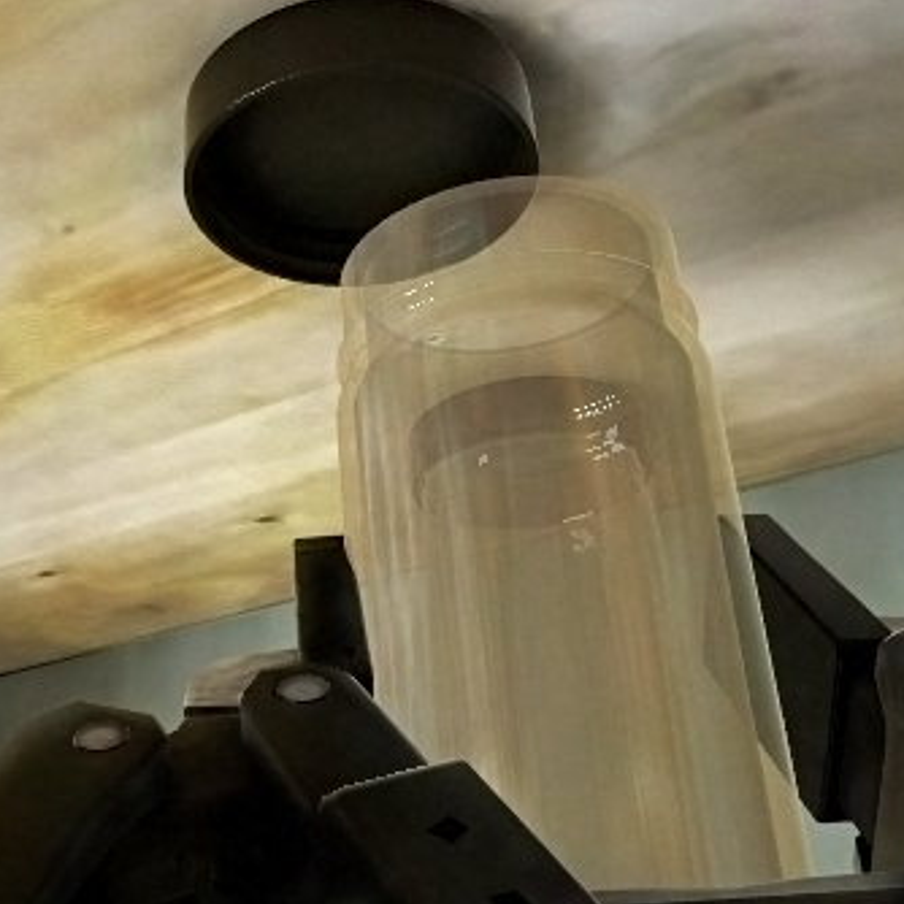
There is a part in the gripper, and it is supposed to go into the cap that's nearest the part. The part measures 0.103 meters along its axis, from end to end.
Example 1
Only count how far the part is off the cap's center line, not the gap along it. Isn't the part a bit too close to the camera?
No

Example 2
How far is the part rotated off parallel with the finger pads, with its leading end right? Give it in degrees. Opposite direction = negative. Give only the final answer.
+1

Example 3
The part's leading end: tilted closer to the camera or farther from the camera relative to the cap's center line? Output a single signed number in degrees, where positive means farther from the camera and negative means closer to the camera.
-1

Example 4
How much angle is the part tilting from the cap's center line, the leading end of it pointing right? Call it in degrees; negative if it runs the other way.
-1
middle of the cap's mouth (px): (360, 189)
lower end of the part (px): (505, 277)
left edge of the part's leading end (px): (340, 296)
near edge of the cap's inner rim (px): (341, 71)
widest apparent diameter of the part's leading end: 337 px
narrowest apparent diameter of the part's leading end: 178 px
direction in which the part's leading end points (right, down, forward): [-0.05, -0.91, 0.41]
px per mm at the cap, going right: 7.2
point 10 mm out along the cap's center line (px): (364, 249)
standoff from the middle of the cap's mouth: 15.3 mm
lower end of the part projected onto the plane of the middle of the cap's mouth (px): (494, 185)
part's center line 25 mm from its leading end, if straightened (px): (525, 443)
